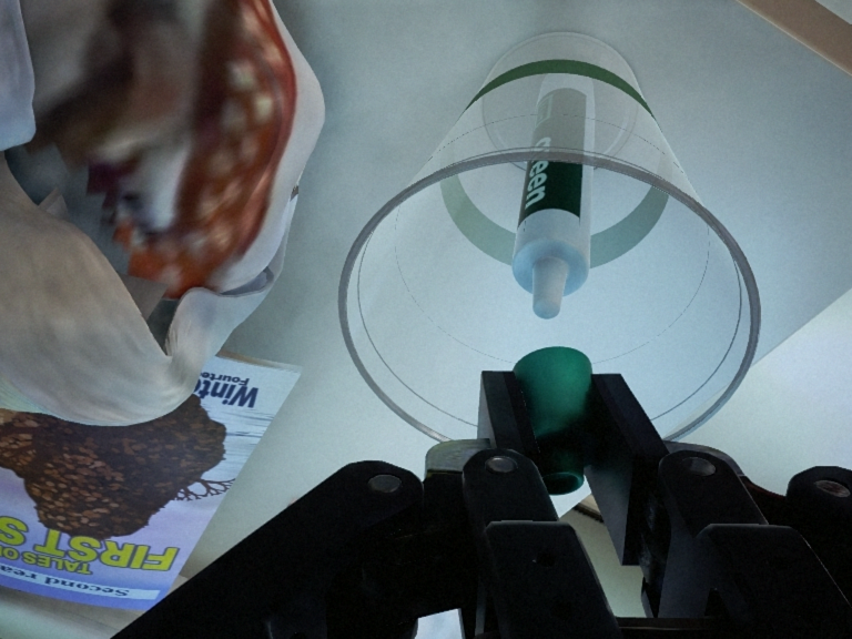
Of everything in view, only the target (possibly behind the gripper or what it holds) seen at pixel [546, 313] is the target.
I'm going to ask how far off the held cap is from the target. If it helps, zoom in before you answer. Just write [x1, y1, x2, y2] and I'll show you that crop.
[340, 230, 620, 510]
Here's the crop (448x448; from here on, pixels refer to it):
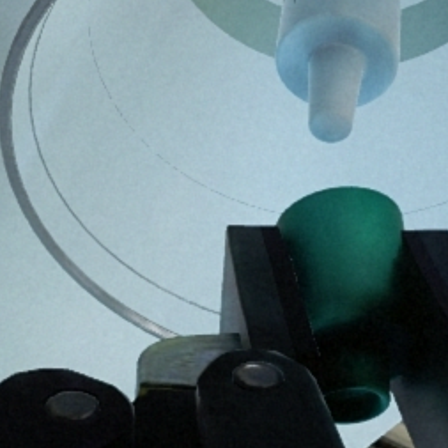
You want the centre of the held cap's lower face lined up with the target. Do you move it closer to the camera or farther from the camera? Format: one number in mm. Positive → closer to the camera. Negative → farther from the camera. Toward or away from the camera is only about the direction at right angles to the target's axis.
7.7
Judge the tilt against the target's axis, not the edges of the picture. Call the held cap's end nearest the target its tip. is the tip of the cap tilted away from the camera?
no
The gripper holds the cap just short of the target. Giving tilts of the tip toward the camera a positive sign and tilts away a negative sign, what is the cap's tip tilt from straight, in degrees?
+10°
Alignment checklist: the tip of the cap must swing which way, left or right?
right
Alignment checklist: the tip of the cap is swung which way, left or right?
left
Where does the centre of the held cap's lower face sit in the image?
(336, 222)
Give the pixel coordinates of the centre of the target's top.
(329, 133)
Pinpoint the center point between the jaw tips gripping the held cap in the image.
(331, 295)
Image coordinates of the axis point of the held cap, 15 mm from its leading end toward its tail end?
(343, 317)
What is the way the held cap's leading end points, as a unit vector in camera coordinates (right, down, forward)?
[0.04, -0.77, 0.63]
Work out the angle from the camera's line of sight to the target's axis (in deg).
41
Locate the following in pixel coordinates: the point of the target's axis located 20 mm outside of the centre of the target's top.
(321, 236)
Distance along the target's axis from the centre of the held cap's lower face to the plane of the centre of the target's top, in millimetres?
9.3 mm
